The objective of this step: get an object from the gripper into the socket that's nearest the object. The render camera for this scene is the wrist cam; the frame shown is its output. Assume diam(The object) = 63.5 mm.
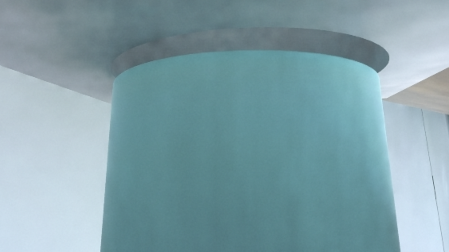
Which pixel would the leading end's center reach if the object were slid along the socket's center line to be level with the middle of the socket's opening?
(247, 79)
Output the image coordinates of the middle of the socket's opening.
(251, 76)
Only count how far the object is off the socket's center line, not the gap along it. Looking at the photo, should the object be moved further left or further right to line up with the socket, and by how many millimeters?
Further right, 1 mm
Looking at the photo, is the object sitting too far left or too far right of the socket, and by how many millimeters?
Too far left, 1 mm
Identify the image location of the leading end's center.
(247, 90)
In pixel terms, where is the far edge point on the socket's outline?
(251, 99)
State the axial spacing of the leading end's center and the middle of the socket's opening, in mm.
3
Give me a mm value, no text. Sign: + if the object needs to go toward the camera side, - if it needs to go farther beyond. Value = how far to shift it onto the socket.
3
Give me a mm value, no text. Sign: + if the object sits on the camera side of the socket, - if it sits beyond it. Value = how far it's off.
-3
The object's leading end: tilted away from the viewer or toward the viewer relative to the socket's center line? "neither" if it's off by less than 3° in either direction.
neither
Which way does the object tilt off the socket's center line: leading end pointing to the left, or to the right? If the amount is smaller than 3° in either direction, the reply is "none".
none
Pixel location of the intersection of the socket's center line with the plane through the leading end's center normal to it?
(251, 87)
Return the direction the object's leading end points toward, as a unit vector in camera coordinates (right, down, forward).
[-0.03, -0.97, 0.24]
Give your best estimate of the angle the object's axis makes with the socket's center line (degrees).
1
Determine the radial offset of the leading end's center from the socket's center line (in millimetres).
4
